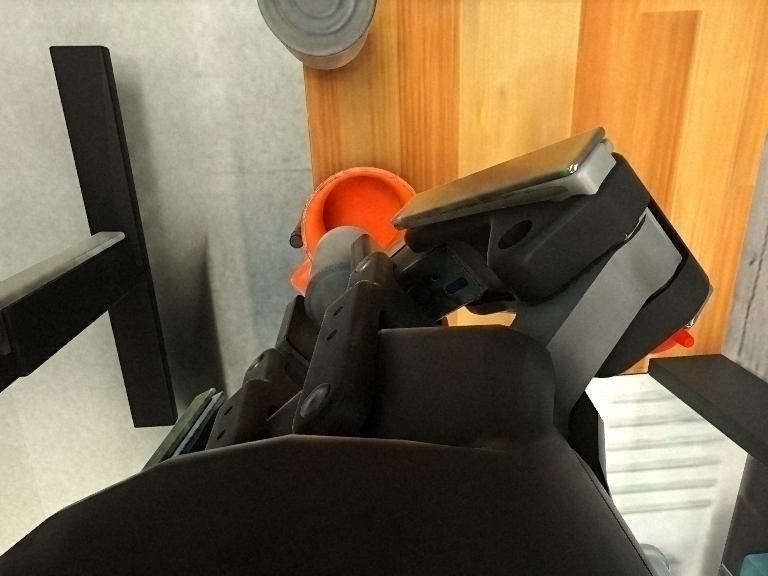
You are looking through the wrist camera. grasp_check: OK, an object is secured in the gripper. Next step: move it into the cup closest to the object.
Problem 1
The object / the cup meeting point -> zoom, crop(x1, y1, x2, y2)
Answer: crop(210, 100, 510, 400)
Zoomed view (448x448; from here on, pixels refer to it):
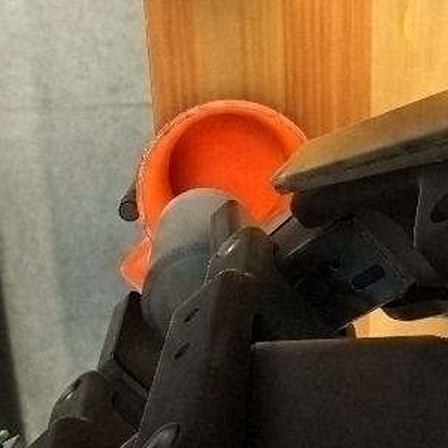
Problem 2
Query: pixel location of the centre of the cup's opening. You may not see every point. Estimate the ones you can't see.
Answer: [231, 196]
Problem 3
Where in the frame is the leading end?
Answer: [205, 236]
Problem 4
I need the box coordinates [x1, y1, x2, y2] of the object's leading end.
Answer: [155, 187, 254, 282]
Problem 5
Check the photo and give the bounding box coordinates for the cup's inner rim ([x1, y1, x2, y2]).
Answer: [142, 107, 319, 279]
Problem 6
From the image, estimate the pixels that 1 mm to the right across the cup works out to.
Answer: 3.2
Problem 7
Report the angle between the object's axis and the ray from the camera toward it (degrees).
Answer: 16
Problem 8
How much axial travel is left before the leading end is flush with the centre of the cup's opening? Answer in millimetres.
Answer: Can't tell exactly when looking along the axis: about 7 to 31 mm. A look from the side would settle it.
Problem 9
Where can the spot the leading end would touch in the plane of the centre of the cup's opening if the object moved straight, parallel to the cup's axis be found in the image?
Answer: [205, 218]
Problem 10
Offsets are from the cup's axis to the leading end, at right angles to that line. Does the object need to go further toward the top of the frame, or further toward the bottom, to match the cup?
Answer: Further toward the top
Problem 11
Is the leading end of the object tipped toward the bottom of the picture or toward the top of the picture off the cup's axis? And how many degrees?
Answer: 0°
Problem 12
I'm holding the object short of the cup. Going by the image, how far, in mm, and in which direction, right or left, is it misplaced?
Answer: 8 mm, left
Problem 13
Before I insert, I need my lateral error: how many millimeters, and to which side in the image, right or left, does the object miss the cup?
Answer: 8 mm, left
